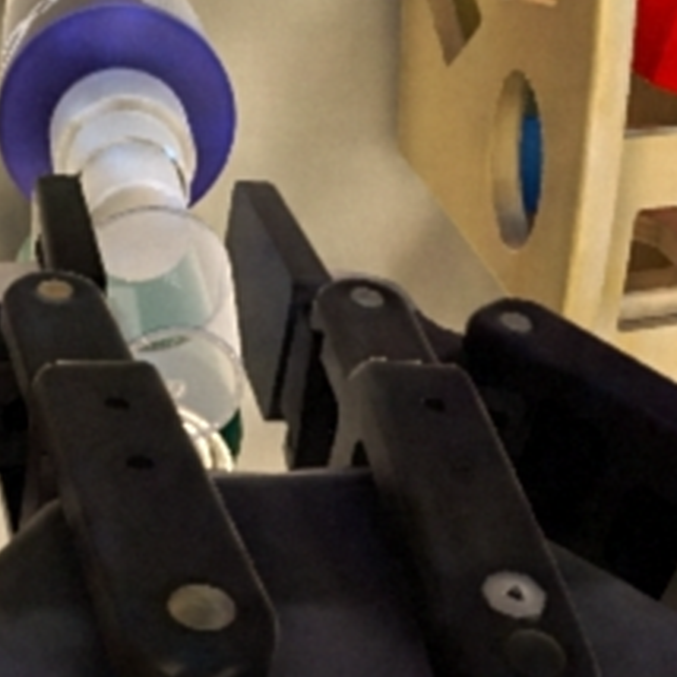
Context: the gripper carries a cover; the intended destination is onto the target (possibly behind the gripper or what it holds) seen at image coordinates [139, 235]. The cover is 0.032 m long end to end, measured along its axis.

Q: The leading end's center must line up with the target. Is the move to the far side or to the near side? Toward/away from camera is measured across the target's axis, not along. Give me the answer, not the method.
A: Near side
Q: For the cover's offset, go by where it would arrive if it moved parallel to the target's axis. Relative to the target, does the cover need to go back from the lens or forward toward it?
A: Forward toward the lens, 2.9 mm.
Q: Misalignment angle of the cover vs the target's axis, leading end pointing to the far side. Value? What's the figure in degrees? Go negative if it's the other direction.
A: 0.6
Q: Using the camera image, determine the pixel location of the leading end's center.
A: (148, 280)
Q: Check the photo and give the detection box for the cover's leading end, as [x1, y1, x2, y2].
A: [66, 204, 230, 350]
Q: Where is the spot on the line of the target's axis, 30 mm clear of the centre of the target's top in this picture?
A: (157, 329)
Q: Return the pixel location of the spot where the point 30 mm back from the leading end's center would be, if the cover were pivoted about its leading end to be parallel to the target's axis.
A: (169, 386)
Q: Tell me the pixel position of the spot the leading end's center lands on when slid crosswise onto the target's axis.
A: (144, 264)
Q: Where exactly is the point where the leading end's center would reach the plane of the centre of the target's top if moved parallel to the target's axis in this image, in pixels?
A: (143, 251)
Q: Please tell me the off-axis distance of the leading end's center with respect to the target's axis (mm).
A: 2.9 mm
